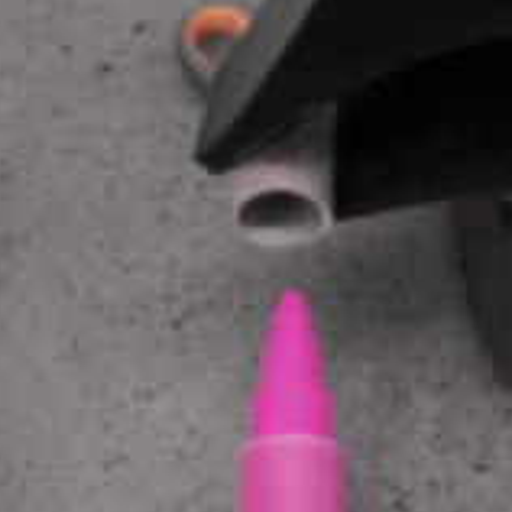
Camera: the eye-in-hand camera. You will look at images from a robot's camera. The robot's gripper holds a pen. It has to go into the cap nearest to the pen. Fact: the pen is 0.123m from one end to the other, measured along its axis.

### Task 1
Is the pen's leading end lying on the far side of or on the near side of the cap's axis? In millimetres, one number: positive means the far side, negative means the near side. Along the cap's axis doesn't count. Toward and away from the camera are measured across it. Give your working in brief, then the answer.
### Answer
Leading end at x=292, y=290, cap at x=280, y=218
Gap along the axis ≈ 7.5 mm
Pushed straight in, it lands at x=293, y=252
Its miss has a component of 32.8 px to the far side
Scale that way ≈ 4.1 px/mm
Offset = 32.8 / 4.1 = 8.0 mm
Answer: 8.0
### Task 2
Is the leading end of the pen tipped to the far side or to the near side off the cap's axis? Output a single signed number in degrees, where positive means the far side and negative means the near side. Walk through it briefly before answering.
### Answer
Leading end at x=292, y=290
30 mm back along its center line: x=292, y=483
If it were straight, that would be at x=287, y=474
The difference has a component of 11.5 px to the far side
At about 2.8 px/mm, that's 11.5 / 2.8 = 4.1 mm
Its tail end leans asin(4.1 / 30) = 8° that way, so its leading end points to the near side
Answer: -8
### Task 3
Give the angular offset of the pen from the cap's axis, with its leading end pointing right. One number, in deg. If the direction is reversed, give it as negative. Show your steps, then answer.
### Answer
Leading end at x=292, y=290
30 mm back along its center line: x=292, y=483
If it were straight, that would be at x=287, y=474
The difference has a component of 5.5 px right
At about 7.28 px/mm, that's 5.5 / 7.28 = 0.8 mm
Its tail end leans asin(0.8 / 30) = 2° that way, so its leading end points left
Answer: -2
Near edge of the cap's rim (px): x=281, y=190
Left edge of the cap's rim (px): x=237, y=217
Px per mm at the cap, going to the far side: 4.3
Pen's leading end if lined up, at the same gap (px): x=278, y=258
